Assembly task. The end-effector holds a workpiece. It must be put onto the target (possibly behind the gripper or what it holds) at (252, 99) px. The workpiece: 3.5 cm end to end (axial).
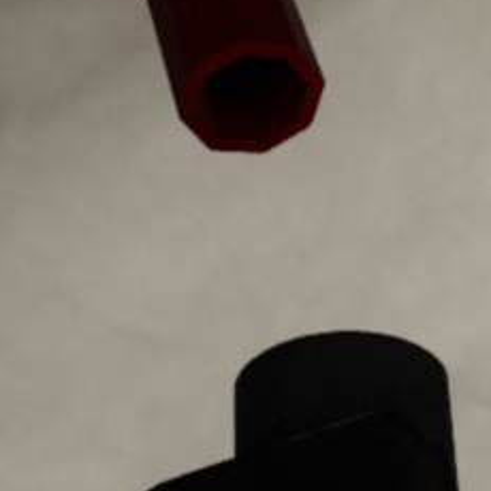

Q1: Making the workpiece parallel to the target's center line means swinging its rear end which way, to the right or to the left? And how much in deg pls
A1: 13.0° right

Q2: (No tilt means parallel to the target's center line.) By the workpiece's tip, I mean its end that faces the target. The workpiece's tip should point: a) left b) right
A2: a

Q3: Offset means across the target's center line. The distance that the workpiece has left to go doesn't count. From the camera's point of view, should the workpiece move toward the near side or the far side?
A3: Toward the near side.

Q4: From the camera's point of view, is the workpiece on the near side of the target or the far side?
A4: The far side.

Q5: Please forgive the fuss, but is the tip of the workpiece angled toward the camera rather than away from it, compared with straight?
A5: Yes

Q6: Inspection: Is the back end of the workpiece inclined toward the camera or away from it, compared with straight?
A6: The back end is inclined 5.5° away from the camera.
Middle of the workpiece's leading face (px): [341, 385]
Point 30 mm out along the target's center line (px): [339, 366]
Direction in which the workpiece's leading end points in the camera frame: [-0.09, -0.85, 0.53]
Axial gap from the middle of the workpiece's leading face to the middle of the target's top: 25.6 mm
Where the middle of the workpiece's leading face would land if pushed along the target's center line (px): [271, 167]
